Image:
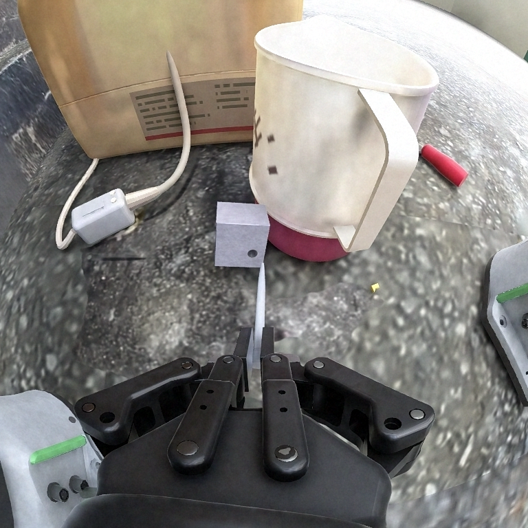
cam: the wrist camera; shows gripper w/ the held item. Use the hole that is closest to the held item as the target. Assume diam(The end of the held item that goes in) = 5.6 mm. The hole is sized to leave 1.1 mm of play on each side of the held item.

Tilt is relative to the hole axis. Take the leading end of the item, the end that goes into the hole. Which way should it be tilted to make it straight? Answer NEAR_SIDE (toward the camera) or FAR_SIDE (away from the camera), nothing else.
FAR_SIDE

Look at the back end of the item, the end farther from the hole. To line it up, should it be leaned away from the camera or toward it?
Toward it

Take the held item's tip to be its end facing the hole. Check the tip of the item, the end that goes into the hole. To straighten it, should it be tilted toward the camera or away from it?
Away from it

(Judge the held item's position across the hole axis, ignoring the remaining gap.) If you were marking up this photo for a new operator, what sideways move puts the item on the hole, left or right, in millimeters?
Left, 6.8 mm

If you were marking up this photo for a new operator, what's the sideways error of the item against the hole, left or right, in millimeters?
Right, 6.8 mm

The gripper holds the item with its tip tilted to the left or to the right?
The tip is tilted to the right.

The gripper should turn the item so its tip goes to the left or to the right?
So the tip goes to the left.

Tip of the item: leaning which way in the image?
Right

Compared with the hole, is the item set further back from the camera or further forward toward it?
Further back

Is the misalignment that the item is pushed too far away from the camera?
Yes

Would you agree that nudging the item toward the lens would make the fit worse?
No
